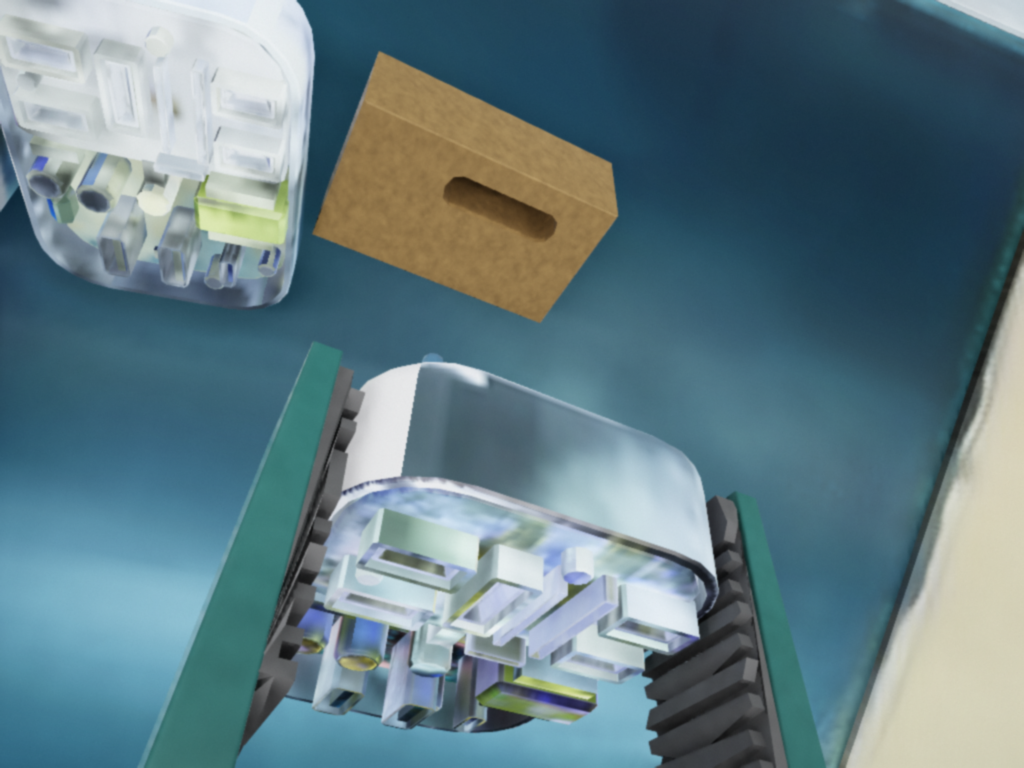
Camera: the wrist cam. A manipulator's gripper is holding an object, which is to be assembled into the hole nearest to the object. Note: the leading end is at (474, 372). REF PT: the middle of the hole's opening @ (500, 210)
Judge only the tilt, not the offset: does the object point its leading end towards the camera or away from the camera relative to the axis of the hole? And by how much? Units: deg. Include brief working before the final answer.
If it were straight, the object would be seen about 46° from end-on
It's seen about 47° from end-on
Its rear end leans 47 - 46 = 1° away from the camera, so its leading end points towards the camera
Answer: Towards, 1°
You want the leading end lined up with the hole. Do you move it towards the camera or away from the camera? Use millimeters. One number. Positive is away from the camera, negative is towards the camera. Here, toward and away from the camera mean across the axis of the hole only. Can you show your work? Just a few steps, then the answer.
Leading end at (474, 372), hole at (500, 210)
Gap along the axis ≈ 33.4 mm
Pushed straight in, it lands at (482, 272)
Its miss has a component of 62.9 px away from the camera
Scale that way ≈ 3.48 px/mm
Offset = 62.9 / 3.48 = 18.1 mm
Answer: -18.1
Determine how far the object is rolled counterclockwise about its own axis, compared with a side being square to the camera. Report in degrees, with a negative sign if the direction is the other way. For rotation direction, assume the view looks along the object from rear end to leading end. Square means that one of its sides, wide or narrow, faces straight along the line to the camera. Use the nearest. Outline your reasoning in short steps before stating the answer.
Across its leading end, its midline runs from (425, 353) to (521, 390)
Square to the camera, that would run from (421, 367) to (527, 377)
So it's rolled about 22° clockwise
Answer: -22
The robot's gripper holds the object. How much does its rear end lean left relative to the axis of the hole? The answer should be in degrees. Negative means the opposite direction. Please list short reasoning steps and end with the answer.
Leading end at (474, 372)
50 mm back along its center line: (453, 588)
If it were straight, that would be at (459, 587)
The difference has a component of 6.5 px left
At about 5.94 px/mm, that's 6.5 / 5.94 = 1.1 mm
Its rear end leans asin(1.1 / 50) = 1° that way, so its leading end points right
Answer: 1
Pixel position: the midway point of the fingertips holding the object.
(519, 474)
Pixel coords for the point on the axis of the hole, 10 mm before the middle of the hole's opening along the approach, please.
(499, 237)
